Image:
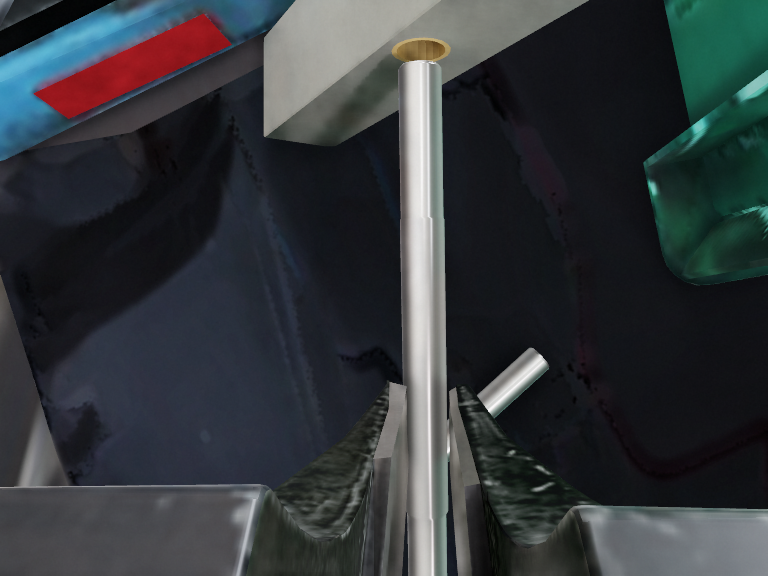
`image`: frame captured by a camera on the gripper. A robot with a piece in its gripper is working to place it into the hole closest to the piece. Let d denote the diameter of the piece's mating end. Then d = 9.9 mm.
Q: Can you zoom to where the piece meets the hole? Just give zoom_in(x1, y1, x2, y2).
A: zoom_in(280, 0, 560, 280)
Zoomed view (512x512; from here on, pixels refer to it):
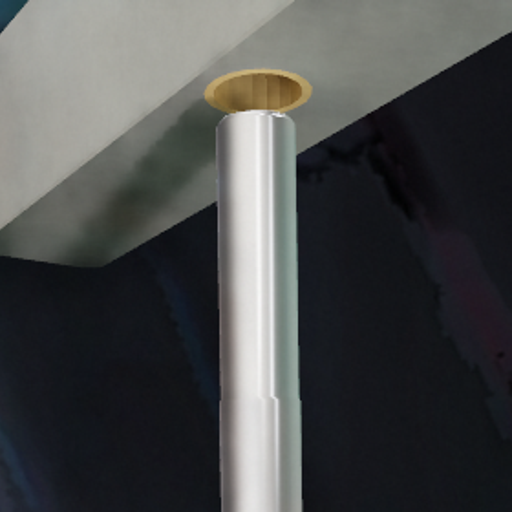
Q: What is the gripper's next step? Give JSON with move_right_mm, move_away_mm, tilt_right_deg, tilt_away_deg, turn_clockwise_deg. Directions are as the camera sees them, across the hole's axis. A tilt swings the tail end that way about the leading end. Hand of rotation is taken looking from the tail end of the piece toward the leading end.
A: {"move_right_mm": 0.3, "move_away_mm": 3.4, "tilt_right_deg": 0, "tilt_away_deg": -7, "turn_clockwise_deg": 0}
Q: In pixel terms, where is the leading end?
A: [255, 119]
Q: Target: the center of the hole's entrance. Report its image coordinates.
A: [257, 93]
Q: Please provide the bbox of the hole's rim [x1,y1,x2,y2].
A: [213, 73, 302, 111]
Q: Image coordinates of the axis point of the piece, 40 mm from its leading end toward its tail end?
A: [260, 439]
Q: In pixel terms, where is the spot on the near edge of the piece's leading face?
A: [255, 107]
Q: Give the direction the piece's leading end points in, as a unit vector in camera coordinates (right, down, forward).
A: [-0.02, -1.00, -0.06]
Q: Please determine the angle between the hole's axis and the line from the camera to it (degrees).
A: 66 degrees
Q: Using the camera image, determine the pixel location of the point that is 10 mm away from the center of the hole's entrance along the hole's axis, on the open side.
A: [258, 169]
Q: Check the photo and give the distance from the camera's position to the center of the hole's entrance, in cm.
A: 15.7 cm
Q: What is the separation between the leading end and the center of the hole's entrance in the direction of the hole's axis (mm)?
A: 4.9 mm
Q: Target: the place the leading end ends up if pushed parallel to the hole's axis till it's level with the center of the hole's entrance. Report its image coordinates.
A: [255, 81]
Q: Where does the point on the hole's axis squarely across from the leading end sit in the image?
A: [258, 130]
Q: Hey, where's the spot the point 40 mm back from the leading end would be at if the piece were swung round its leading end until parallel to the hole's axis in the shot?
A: [259, 436]
